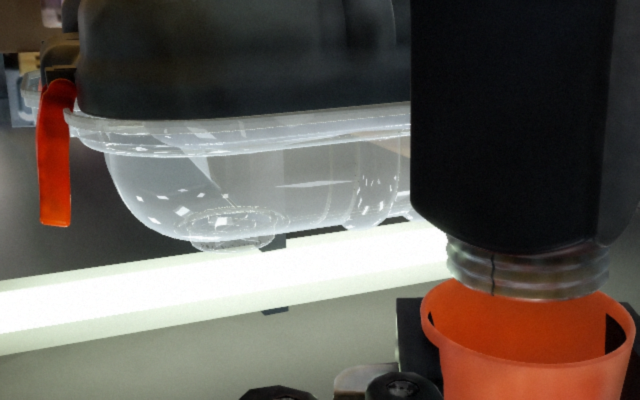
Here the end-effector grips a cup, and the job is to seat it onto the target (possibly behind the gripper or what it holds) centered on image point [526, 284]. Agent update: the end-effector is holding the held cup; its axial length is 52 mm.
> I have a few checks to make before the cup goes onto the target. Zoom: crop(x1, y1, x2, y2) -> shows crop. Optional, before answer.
crop(350, 110, 640, 400)
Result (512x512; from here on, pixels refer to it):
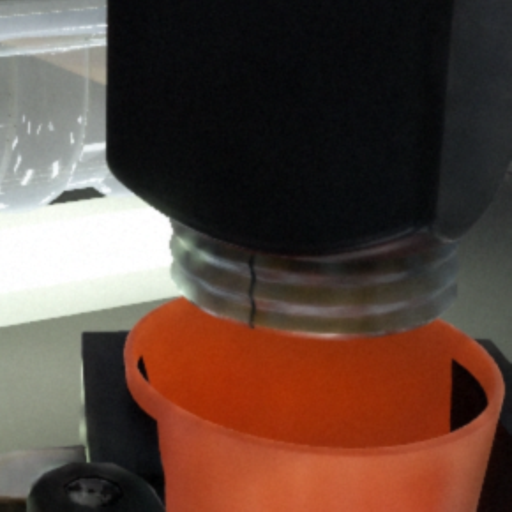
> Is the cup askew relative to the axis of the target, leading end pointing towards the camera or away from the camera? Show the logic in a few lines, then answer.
Leading end at [308, 353]
10 mm back along its center line: [303, 433]
If it were straight, that would be at [304, 435]
The difference has a component of 1.5 px away from the camera
At about 4.06 px/mm, that's 1.5 / 4.06 = 0.4 mm
Its rear end leans asin(0.4 / 10) = 2° that way, so its leading end points towards the camera
Answer: towards
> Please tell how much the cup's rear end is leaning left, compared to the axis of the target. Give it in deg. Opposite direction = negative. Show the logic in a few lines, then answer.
Leading end at [308, 353]
10 mm back along its center line: [303, 433]
If it were straight, that would be at [304, 435]
The difference has a component of 1.1 px left
At about 9.23 px/mm, that's 1.1 / 9.23 = 0.1 mm
Its rear end leans asin(0.1 / 10) = 1° that way, so its leading end points right
Answer: +1
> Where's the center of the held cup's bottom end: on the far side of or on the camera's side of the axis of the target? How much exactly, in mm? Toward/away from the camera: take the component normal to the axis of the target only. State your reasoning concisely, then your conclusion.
Leading end at [308, 353], target at [311, 308]
Gap along the axis ≈ 4.0 mm
Pushed straight on, it lands at [310, 319]
Its miss has a component of 10.5 px towards the camera
Scale that way ≈ 3.36 px/mm
Offset = 10.5 / 3.36 = 3.1 mm
Answer: camera's side, 3.1 mm
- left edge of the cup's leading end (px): [123, 335]
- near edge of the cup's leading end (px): [303, 445]
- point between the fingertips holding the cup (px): [275, 402]
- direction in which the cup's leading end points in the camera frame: [-0.03, -0.95, -0.30]
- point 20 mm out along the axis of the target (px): [302, 469]
